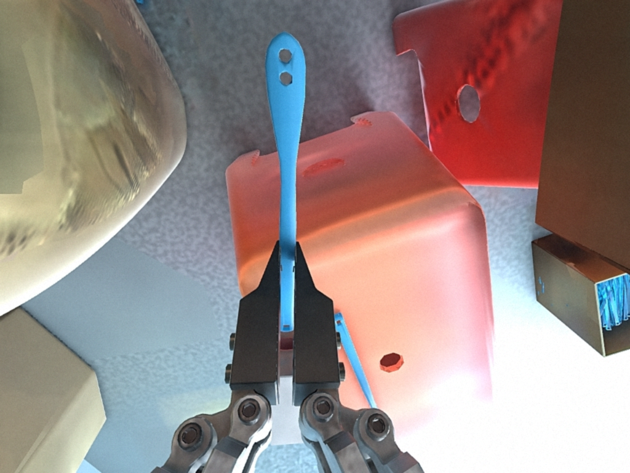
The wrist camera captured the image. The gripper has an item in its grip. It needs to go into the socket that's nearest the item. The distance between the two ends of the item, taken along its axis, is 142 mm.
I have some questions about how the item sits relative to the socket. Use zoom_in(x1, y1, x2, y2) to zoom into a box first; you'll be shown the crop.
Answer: zoom_in(240, 260, 340, 360)
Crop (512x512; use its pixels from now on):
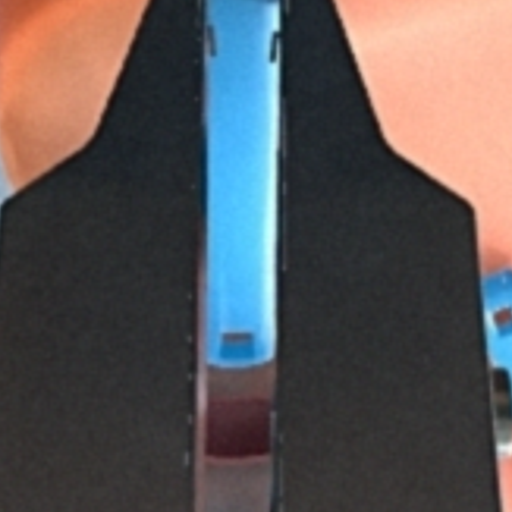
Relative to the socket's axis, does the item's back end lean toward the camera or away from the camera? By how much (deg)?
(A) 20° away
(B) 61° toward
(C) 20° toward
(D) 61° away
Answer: C
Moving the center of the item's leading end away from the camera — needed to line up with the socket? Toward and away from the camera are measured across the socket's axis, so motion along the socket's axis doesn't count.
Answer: No
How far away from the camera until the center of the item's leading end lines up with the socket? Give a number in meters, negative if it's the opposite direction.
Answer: -0.002
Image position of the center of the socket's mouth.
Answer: [236, 428]
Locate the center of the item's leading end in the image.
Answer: [236, 347]
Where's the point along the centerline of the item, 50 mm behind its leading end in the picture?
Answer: [238, 44]
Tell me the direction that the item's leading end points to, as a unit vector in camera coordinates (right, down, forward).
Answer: [-0.07, 0.74, 0.67]
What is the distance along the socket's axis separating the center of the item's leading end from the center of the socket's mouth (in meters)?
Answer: 0.010 m
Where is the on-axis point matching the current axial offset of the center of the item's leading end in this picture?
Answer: [237, 358]
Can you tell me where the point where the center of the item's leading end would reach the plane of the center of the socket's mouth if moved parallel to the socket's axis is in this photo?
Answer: [236, 416]
